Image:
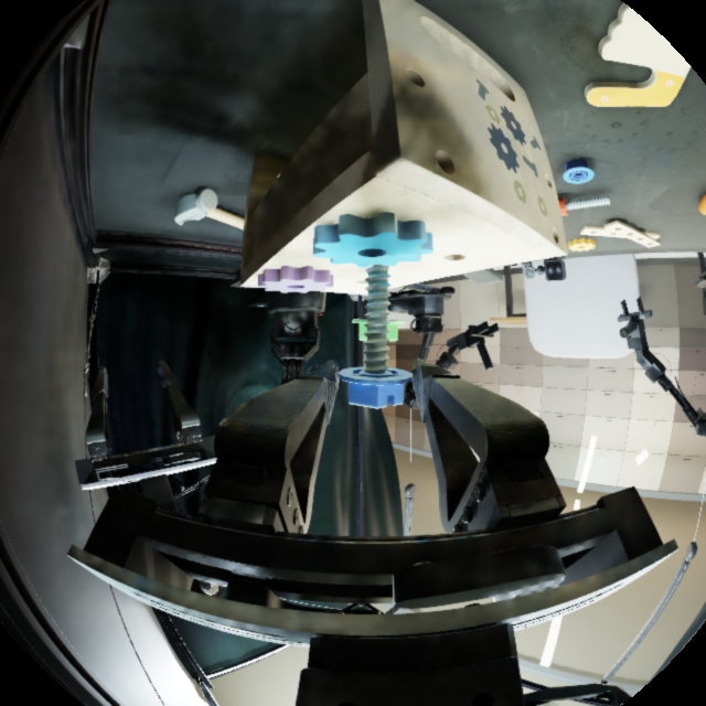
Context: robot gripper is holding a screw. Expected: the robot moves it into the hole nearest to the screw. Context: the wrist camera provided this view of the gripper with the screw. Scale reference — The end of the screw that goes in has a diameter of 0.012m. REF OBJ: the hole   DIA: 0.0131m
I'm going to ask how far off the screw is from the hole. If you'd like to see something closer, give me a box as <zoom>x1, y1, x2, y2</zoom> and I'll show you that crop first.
<zoom>290, 180, 460, 350</zoom>
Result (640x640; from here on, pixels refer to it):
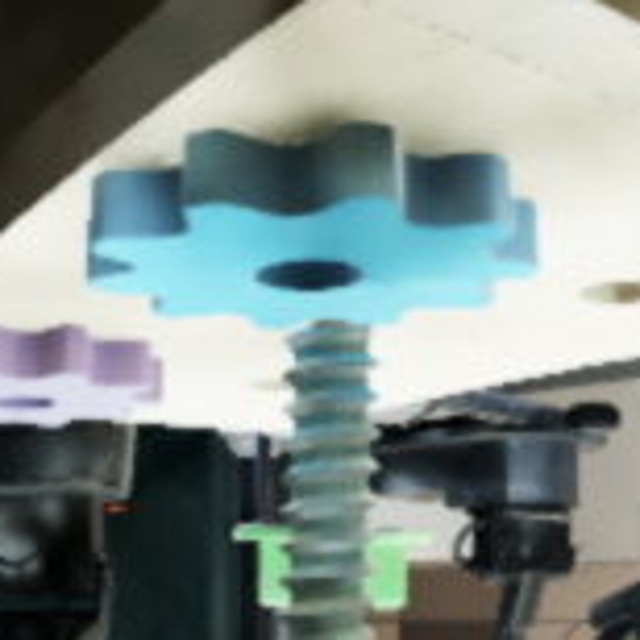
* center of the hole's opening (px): (310, 276)
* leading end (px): (328, 332)
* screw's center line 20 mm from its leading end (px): (324, 501)
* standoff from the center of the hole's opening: 6.9 mm
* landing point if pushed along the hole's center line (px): (326, 276)
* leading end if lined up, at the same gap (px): (311, 332)
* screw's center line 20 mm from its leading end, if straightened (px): (331, 500)

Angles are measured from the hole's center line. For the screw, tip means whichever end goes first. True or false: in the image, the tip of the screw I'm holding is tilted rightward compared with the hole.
True

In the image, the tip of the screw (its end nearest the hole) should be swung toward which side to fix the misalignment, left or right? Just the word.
left

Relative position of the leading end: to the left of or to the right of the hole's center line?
right

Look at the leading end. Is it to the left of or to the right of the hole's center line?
right

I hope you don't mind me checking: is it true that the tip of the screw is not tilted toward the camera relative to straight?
No

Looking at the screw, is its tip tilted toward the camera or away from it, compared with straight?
toward
